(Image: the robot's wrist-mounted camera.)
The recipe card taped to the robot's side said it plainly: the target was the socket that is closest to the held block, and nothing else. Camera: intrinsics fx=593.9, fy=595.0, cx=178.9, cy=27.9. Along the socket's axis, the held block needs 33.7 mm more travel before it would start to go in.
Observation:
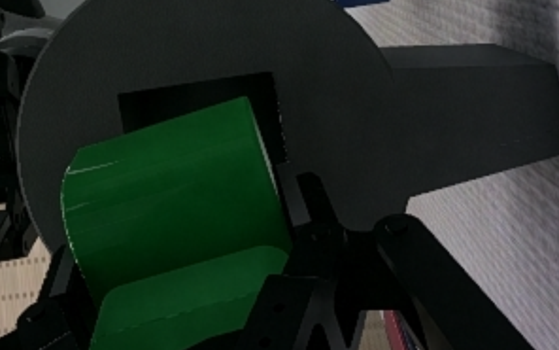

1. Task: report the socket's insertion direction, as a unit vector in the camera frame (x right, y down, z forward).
[0.12, -0.11, 0.99]
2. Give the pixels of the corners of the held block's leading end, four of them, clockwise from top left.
(76, 149), (247, 95), (302, 257), (136, 304)
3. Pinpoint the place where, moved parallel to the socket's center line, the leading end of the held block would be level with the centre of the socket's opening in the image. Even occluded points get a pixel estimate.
(198, 170)
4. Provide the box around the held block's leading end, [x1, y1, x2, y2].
[76, 95, 302, 304]
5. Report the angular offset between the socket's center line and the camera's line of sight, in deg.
19°
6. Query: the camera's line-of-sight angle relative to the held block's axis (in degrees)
26°
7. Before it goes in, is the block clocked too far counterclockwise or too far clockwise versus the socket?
counterclockwise
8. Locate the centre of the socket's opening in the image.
(206, 159)
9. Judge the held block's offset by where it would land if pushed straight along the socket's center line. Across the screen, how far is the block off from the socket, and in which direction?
2.0 mm to the left
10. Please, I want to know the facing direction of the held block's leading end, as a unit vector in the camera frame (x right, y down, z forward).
[0.05, -0.17, 0.98]
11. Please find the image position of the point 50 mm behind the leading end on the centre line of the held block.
(183, 288)
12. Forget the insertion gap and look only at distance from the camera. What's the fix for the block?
Move it toward the camera.
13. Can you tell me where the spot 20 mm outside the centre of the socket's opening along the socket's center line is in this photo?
(202, 176)
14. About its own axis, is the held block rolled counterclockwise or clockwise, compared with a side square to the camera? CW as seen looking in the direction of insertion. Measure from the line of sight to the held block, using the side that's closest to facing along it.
Counterclockwise
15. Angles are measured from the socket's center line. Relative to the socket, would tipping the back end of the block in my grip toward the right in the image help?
No
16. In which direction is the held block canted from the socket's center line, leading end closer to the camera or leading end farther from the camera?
Closer
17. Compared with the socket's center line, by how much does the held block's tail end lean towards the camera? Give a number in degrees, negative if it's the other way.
-2
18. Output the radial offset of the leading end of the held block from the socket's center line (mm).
6.1 mm
